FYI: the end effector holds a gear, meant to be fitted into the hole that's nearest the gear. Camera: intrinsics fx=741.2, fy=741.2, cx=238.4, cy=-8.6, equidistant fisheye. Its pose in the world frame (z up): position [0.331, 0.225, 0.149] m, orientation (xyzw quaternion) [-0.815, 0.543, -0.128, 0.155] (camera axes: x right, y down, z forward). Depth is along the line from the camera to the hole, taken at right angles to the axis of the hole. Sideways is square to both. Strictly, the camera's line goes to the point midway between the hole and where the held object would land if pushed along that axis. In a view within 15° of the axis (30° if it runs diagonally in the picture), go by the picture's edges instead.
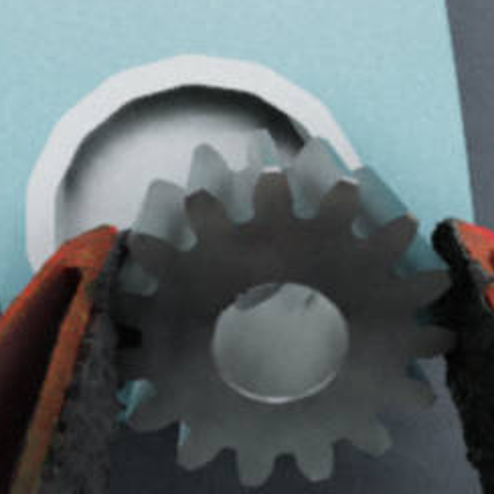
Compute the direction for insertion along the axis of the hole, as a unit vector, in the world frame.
[0.29, 0.21, -0.93]
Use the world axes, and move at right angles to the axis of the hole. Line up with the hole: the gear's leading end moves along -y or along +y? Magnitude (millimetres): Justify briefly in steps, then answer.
Move right ≈ -7.2 mm, along [0.69, -0.73, 0.05]
Move to the far side ≈ -7.2 mm, along [-0.67, -0.65, -0.36]
y: -7.2 × -0.73 + -7.2 × -0.65 = 9.9 mm
So: +y, 9.9 mm
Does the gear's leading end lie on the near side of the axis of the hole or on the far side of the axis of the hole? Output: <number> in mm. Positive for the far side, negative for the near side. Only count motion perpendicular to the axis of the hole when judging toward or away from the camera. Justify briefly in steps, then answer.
Leading end at (267, 269), hole at (199, 229)
Gap along the axis ≈ 8.3 mm
Pushed straight in, it lands at (259, 252)
Its miss has a component of 43.2 px to the far side
Scale that way ≈ 6.03 px/mm
Offset = 43.2 / 6.03 = 7.2 mm
So: +7.2
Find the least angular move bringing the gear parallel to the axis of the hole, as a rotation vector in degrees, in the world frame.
[4, 4, 2]
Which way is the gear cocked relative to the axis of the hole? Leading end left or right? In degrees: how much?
Right, 6°
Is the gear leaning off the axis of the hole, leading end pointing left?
No
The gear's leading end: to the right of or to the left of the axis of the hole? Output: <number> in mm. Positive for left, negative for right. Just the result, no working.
-7.2
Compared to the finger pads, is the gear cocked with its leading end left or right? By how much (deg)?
0°
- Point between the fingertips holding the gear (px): (273, 291)
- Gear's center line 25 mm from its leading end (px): (279, 343)
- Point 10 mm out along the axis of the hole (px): (204, 248)
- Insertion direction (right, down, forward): [-0.12, 0.04, 0.99]
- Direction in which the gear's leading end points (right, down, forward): [-0.02, 0.01, 1.00]
